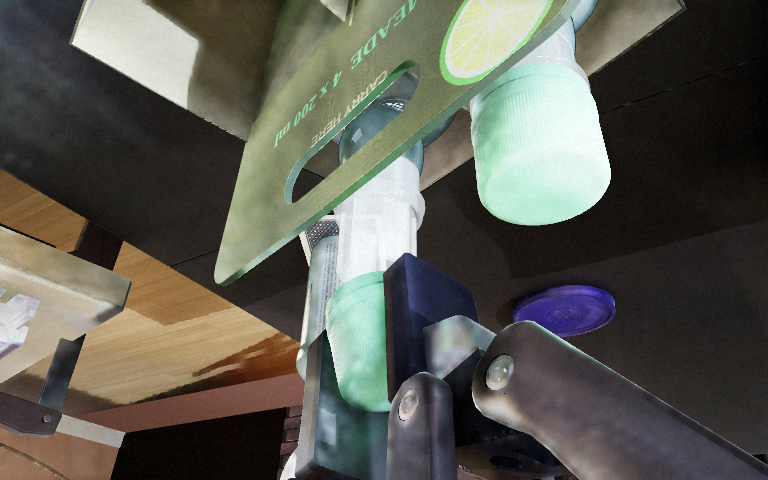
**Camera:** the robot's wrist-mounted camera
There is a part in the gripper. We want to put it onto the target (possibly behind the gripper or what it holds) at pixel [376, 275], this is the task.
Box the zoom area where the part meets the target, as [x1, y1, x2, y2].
[290, 190, 440, 340]
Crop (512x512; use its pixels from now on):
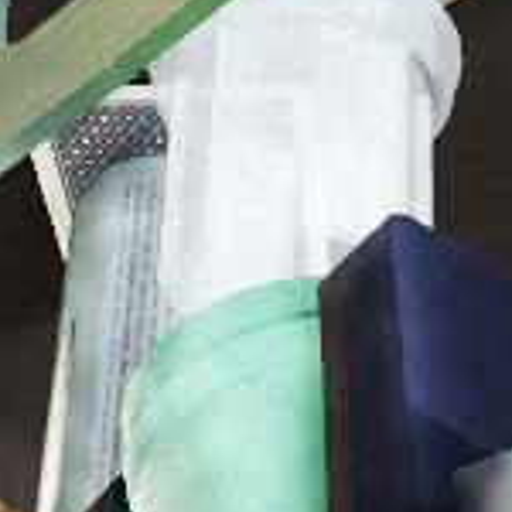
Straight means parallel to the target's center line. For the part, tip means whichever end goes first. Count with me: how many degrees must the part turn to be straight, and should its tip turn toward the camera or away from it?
13 degrees, toward the camera.
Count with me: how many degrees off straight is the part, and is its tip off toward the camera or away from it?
13 degrees, away from the camera.
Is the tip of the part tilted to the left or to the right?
The tip is tilted to the left.
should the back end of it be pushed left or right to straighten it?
left
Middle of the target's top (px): [295, 292]
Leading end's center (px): [291, 393]
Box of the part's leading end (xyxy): [121, 273, 456, 500]
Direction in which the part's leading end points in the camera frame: [-0.21, -0.67, 0.71]
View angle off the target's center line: 60°
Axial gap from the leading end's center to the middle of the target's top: 8.3 mm
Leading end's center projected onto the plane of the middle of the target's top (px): [295, 294]
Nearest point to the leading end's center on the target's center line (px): [292, 390]
